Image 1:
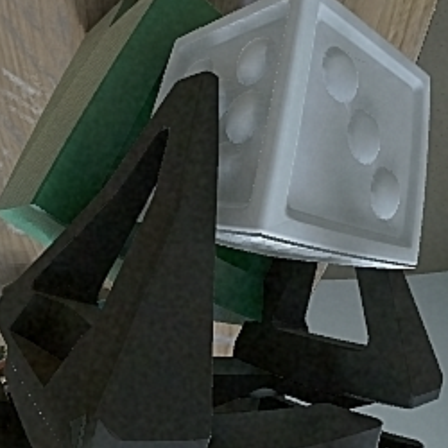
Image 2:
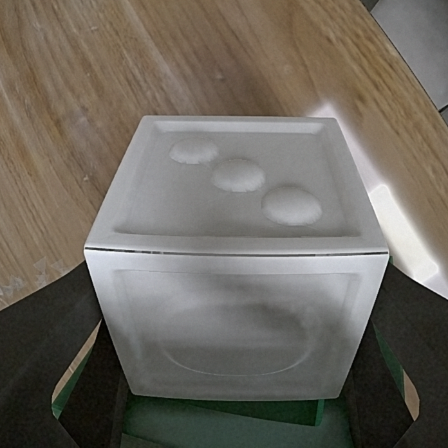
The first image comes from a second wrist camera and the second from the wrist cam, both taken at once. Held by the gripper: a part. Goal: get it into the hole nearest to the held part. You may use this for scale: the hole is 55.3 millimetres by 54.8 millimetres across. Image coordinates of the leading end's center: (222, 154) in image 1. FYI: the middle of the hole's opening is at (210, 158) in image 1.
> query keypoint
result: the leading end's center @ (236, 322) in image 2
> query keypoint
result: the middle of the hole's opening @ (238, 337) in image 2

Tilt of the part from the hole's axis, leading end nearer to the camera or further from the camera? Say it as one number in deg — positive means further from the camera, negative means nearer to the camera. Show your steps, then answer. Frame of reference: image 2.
If it were straight, the part would be seen about 45° from end-on
It's seen about 37° from end-on
Its back end leans 45 - 37 = 8° nearer to the camera, so its leading end points further from the camera
Answer: 8
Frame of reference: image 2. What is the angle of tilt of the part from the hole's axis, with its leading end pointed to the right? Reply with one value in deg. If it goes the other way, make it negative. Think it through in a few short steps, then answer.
Leading end at (236, 322)
50 mm back along its center line: (238, 181)
If it were straight, that would be at (235, 166)
The difference has a component of 2.6 px to the right
At about 4.47 px/mm, that's 2.6 / 4.47 = 0.6 mm
Its back end leans asin(0.6 / 50) = 1° that way, so its leading end points to the left
Answer: -1
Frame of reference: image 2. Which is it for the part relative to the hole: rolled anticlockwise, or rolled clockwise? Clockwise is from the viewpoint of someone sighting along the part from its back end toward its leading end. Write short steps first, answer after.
Across its leading end, its midline runs from (146, 317) to (326, 320)
Matched to the hole, that would run from (152, 303) to (327, 336)
So it's rolled about 13° anticlockwise
Answer: anticlockwise
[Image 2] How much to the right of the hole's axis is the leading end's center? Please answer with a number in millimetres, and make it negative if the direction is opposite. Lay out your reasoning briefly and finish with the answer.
Leading end at (236, 322), hole at (238, 337)
Gap along the axis ≈ 6.9 mm
Pushed straight in, it lands at (236, 337)
Its miss has a component of 1.8 px to the left
Scale that way ≈ 3.34 px/mm
Offset = 1.8 / 3.34 = 0.5 mm
Answer: -0.5
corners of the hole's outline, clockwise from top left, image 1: (176, 43), (288, 133), (248, 273), (99, 189)
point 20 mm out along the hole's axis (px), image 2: (238, 288)
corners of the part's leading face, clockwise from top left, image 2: (160, 256), (316, 258), (339, 399), (131, 395)
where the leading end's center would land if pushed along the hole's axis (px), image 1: (209, 158)
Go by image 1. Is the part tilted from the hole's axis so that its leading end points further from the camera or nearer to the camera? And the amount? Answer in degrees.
further, 4°
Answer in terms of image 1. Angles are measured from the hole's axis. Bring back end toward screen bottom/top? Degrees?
Toward screen top, 7°
